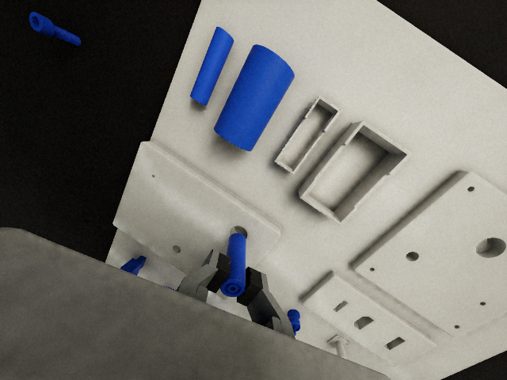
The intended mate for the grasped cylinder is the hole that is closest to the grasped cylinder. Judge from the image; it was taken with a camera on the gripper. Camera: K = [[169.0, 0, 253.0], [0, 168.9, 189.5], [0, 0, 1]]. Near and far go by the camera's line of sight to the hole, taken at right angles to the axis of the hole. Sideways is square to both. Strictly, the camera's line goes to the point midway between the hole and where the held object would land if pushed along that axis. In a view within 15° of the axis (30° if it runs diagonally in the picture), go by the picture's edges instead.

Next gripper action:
Tilt the grasped cylinder's tail end 13° left, pivoting on its leading end. Shift the grasped cylinder 1 mm left and 3 mm to the near side. Then guide it straight in.
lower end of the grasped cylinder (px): (237, 240)
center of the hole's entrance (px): (238, 234)
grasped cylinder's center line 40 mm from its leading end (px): (233, 276)
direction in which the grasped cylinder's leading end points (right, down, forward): [-0.03, -0.36, 0.93]
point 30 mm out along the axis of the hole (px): (228, 254)
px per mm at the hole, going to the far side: 0.9
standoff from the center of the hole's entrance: 5 mm
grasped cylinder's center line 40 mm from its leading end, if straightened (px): (221, 272)
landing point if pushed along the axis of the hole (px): (238, 237)
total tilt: 13°
